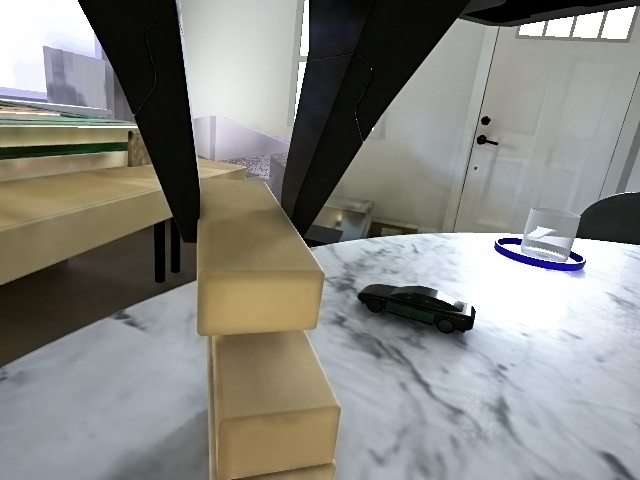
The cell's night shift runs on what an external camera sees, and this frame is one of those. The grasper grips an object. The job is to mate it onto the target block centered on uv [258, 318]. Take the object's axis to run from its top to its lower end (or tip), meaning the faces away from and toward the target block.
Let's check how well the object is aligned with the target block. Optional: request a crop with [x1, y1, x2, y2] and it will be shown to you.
[50, 150, 380, 480]
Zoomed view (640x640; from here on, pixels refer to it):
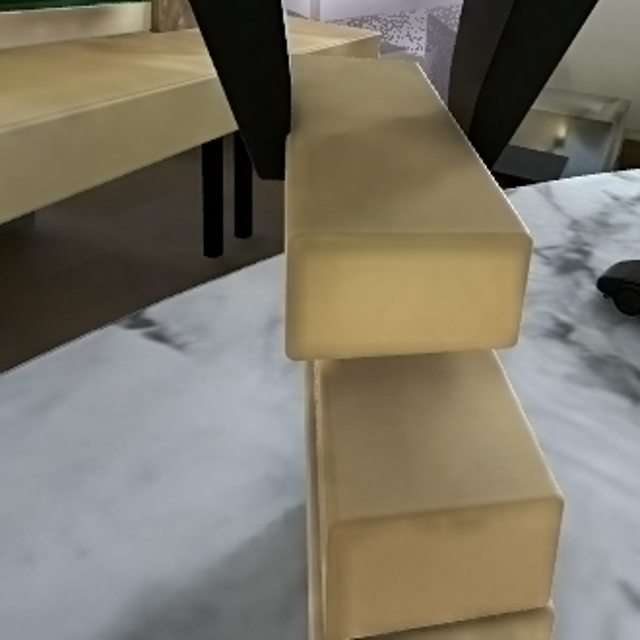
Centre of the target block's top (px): (404, 326)
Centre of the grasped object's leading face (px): (370, 208)
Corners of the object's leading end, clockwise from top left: (284, 125), (413, 130), (519, 351), (284, 366)
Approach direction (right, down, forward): [-0.10, 0.95, 0.29]
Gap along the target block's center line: 13.3 mm
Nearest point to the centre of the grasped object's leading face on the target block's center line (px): (409, 238)
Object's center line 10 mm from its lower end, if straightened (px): (373, 143)
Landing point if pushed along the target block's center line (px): (367, 289)
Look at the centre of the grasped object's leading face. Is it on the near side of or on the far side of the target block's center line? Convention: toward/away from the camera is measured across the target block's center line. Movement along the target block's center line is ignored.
Far side
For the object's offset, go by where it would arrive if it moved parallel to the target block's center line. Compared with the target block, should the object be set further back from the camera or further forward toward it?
Further forward
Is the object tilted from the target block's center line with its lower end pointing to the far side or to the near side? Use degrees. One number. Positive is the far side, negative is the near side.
4
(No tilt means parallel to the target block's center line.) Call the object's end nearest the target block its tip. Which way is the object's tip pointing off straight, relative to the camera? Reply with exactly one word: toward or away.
away
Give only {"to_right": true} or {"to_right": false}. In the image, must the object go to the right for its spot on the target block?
{"to_right": true}
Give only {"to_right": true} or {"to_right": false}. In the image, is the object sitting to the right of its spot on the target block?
{"to_right": false}
